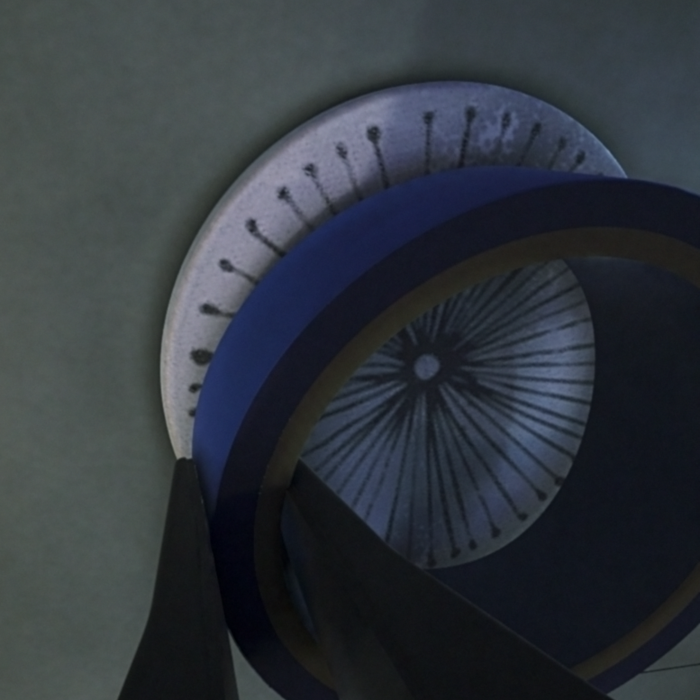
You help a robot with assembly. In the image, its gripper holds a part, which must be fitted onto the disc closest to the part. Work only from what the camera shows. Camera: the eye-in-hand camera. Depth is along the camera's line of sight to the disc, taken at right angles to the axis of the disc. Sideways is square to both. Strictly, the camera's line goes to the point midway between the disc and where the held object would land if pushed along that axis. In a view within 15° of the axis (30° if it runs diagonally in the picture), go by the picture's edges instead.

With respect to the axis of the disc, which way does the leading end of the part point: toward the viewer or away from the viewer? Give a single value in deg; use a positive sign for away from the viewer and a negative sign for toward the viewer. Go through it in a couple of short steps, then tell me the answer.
If it were straight, the part would be seen about 41° from end-on
It's seen about 41° from end-on
Its tail end leans 41 - 41 = 0°
So: 0
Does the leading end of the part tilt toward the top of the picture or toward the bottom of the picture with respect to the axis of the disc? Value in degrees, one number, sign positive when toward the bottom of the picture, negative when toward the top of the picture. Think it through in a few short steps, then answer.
Leading end at (452, 427)
20 mm back along its center line: (517, 486)
If it were straight, that would be at (518, 486)
The difference has a component of 1.2 px toward the bottom of the picture
At about 6.34 px/mm, that's 1.2 / 6.34 = 0.2 mm
Its tail end leans asin(0.2 / 20) = 1° that way, so its leading end points toward the top of the picture
So: -1
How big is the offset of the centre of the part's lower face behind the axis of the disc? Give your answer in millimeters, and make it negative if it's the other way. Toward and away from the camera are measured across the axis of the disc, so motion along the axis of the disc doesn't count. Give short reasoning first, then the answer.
Leading end at (452, 427), disc at (429, 367)
Gap along the axis ≈ 8.0 mm
Pushed straight on, it lands at (430, 409)
Its miss has a component of 28.4 px away from the viewer
Scale that way ≈ 4.17 px/mm
Offset = 28.4 / 4.17 = 6.8 mm
So: +6.8
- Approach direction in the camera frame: [-0.21, -0.31, 0.93]
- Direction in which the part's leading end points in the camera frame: [-0.19, -0.31, 0.93]
